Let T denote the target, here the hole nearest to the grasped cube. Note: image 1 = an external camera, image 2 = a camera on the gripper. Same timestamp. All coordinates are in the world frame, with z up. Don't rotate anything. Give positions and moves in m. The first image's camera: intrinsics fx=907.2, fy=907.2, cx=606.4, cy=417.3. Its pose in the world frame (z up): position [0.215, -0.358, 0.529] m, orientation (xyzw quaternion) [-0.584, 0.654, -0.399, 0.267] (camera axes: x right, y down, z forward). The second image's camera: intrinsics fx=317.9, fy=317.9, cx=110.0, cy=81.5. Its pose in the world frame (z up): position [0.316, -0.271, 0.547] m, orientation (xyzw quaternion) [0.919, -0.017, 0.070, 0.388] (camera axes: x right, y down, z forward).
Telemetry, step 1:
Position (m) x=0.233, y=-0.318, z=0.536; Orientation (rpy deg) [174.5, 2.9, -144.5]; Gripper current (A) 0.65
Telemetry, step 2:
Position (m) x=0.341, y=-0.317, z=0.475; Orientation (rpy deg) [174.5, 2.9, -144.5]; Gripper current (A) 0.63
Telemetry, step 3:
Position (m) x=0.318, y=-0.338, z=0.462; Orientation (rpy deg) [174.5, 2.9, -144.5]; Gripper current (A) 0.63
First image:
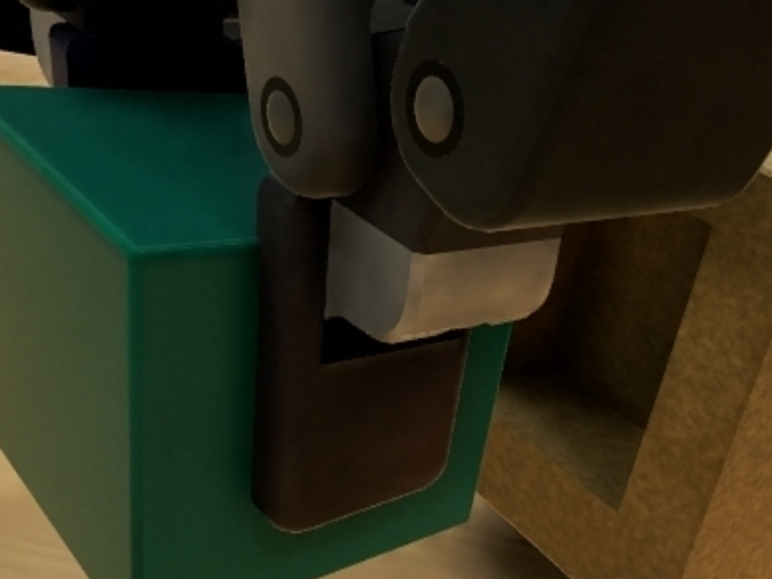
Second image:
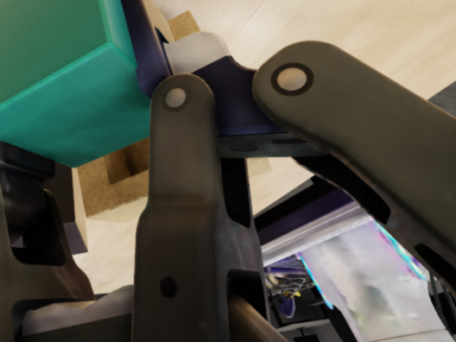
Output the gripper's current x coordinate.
0.318 m
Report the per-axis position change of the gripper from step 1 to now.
x=0.085, y=-0.020, z=-0.074
